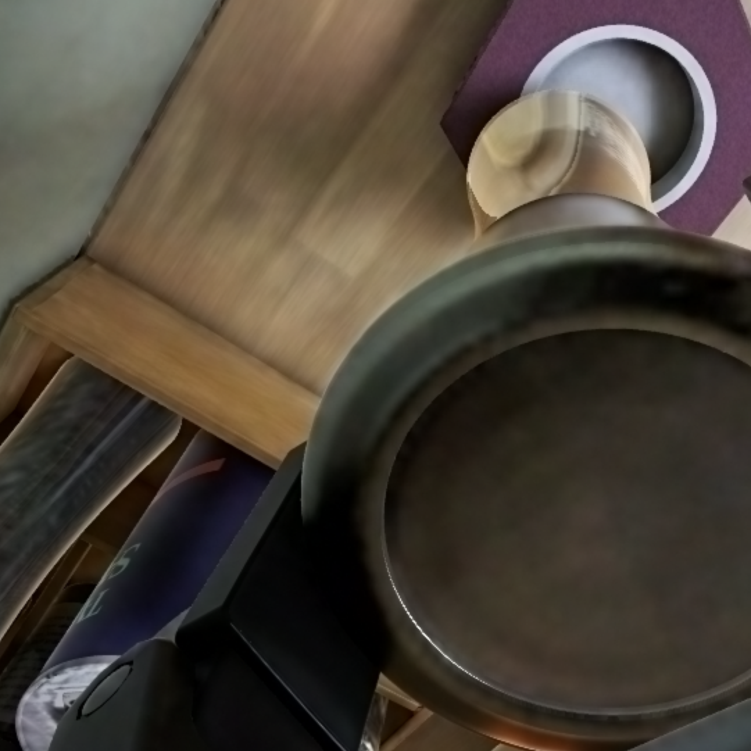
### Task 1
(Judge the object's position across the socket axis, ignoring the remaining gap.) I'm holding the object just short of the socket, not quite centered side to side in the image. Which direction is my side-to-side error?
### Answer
Leftward.
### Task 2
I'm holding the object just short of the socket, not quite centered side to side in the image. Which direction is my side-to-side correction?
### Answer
Rightward.
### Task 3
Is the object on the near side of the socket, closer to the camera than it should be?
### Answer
No
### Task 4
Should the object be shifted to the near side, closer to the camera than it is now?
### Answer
Yes
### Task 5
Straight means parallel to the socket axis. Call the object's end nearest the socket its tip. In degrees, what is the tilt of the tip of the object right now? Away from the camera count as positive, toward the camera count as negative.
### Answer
+6°
